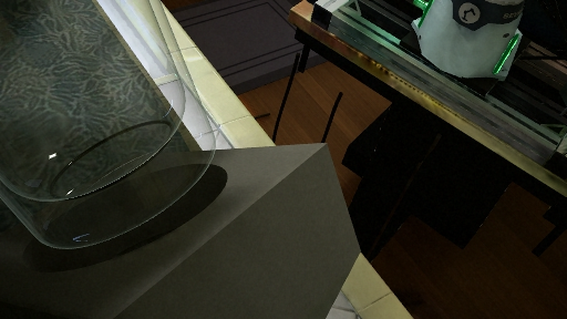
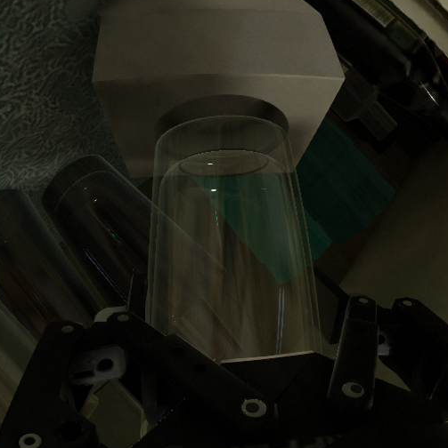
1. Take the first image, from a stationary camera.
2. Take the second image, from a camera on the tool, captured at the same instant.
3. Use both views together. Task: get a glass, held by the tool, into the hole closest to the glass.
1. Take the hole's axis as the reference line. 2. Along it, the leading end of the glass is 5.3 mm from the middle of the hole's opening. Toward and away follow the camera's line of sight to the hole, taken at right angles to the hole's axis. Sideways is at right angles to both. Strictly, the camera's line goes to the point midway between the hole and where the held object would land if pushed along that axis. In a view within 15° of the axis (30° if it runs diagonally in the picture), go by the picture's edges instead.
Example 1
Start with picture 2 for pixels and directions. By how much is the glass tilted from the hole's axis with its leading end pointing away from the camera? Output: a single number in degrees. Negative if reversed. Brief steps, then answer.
Leading end at [221, 140]
50 mm back along its center line: [228, 244]
If it were straight, that would be at [229, 241]
The difference has a component of 4.0 px away from the camera
At about 0.52 px/mm, that's 4.0 / 0.52 = 7.7 mm
Its rear end leans asin(7.7 / 50) = 9° that way, so its leading end points toward the camera
=> -9
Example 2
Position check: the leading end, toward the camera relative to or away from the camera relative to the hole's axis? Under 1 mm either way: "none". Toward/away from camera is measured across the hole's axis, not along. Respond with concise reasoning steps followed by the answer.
Picture 2: leading end at [221, 140], hole at [221, 135]
Picture 1: leading end at [131, 189], hole at [127, 211]
Let g be the gap along the axis, d the offset away from picture 2's camera, and s the offset to the right in picture 2
s ≈ 0.1 mm
In picture 2 it looks 2.0 mm out along the axis: 0.86 g + 0.51 d = 2.0
In picture 1 it looks 4.0 mm across the axis (right is positive): -0.79 d + 0.61 s = 4.0
Solving: g = 5.3 mm, d = -5.0 mm
=> Toward
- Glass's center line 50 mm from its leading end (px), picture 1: [46, 51]
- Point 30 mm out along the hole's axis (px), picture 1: [89, 125]
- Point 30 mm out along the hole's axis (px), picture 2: [225, 191]
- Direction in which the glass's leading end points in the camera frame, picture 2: [-0.04, -0.99, 0.12]
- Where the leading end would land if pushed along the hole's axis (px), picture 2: [220, 130]
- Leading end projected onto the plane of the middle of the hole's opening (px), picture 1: [137, 203]
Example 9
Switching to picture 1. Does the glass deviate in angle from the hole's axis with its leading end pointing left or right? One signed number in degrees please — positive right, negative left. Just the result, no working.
7
